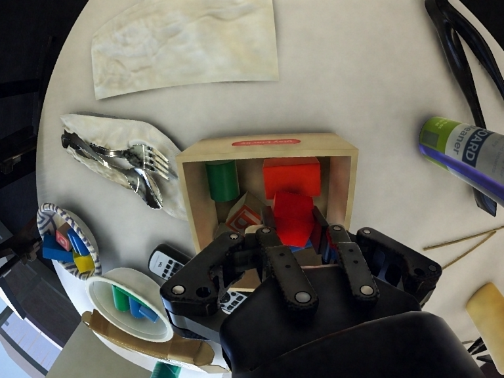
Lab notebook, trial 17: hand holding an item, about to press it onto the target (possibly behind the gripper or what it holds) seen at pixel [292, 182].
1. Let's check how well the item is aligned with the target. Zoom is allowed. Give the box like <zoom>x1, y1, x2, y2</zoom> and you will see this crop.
<zoom>230, 130, 340, 240</zoom>
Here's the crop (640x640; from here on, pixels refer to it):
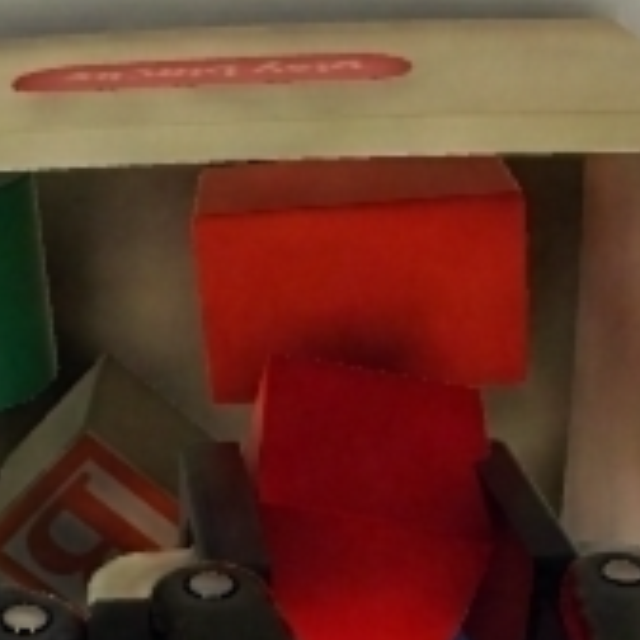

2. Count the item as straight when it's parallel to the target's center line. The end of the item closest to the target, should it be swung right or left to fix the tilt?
It should be swung left.

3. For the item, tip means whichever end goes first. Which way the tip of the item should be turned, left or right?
It should be turned to the left.

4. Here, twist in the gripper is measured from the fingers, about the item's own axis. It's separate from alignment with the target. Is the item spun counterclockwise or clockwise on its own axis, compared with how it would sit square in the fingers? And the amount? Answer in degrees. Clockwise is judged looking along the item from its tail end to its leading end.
Clockwise, 5.8 deg

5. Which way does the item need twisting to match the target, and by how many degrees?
Counterclockwise, 15.7°

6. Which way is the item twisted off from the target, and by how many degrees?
Clockwise, 15.7°

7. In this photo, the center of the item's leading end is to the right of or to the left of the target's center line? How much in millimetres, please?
Left, 4.7 mm

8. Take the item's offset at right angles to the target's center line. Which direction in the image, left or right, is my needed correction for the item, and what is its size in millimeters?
Right, 4.7 mm

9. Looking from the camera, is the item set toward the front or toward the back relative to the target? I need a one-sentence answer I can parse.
It is set toward the back.

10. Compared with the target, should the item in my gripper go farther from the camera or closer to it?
It should go closer to the camera.

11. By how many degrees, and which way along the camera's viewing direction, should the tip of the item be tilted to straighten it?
14.1° away from the camera
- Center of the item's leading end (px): (352, 445)
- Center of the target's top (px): (365, 306)
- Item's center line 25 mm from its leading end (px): (352, 578)
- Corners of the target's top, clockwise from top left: (189, 221), (527, 195), (529, 386), (210, 410)
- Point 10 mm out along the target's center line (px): (370, 333)
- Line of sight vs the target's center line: 22.0 deg
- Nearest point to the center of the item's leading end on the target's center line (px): (370, 333)
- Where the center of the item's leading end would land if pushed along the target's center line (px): (349, 413)
